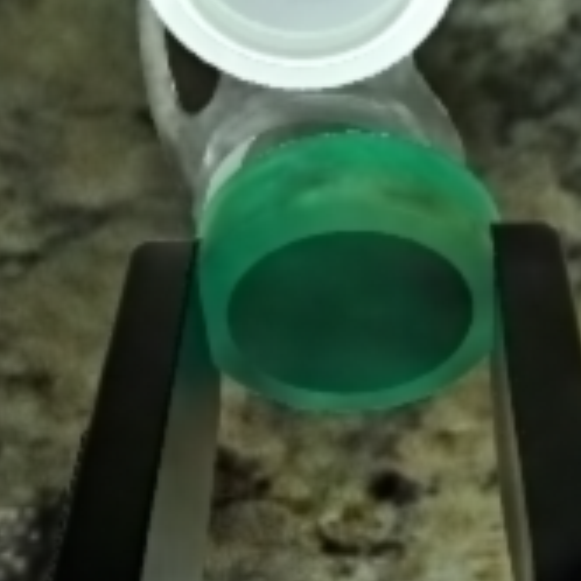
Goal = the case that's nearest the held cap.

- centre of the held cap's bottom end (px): [350, 242]
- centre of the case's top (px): [319, 217]
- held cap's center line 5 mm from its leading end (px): [350, 282]
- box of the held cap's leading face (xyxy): [198, 130, 500, 340]
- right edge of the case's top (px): [444, 222]
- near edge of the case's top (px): [324, 110]
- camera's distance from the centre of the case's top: 12.9 cm
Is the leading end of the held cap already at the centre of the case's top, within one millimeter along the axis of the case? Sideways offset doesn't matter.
no
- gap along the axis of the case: 6 mm
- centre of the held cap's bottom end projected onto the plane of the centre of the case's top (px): [352, 206]
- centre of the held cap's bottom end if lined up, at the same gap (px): [316, 254]
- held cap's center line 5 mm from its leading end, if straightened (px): [349, 276]
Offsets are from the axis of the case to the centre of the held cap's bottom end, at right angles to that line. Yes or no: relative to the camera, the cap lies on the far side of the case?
No
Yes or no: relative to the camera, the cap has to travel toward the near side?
No
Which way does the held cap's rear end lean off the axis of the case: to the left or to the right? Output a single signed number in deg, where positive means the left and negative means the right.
-2.0
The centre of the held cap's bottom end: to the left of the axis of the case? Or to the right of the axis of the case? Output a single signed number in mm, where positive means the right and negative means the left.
3
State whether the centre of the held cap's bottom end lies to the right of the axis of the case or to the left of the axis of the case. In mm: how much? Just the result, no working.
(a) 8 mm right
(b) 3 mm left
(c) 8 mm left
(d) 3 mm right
d
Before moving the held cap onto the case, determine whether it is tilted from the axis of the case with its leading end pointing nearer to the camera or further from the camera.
nearer
